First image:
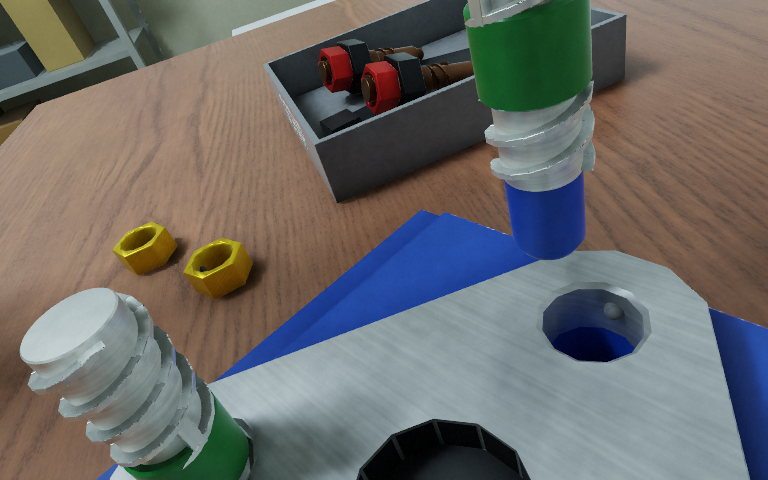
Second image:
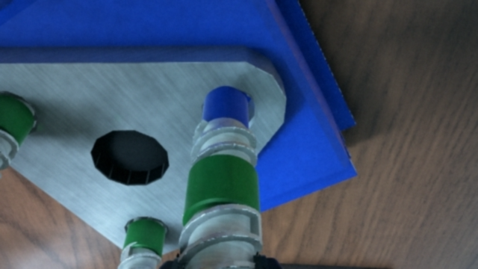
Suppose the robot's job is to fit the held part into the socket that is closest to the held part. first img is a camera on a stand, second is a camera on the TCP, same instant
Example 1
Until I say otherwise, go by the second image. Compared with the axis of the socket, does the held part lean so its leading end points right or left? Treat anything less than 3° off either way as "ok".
ok
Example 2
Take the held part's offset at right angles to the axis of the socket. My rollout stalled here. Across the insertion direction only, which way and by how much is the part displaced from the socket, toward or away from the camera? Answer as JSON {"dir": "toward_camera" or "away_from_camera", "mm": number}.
{"dir": "toward_camera", "mm": 14}
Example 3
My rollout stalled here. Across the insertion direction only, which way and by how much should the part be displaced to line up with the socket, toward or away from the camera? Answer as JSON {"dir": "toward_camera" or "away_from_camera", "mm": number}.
{"dir": "away_from_camera", "mm": 14}
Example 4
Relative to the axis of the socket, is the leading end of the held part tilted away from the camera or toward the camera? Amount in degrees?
toward, 1°
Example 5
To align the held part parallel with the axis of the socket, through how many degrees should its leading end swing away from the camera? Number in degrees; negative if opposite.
1
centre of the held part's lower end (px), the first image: (549,241)
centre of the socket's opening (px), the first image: (591,319)
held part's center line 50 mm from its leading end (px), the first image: (526,23)
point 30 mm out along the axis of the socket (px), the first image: (589,212)
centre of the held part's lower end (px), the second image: (226,100)
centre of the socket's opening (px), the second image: (229,111)
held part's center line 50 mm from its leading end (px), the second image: (222,209)
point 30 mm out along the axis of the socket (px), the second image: (230,161)
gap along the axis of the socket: 0.013 m
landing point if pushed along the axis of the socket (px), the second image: (225,81)
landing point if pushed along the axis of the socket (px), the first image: (552,281)
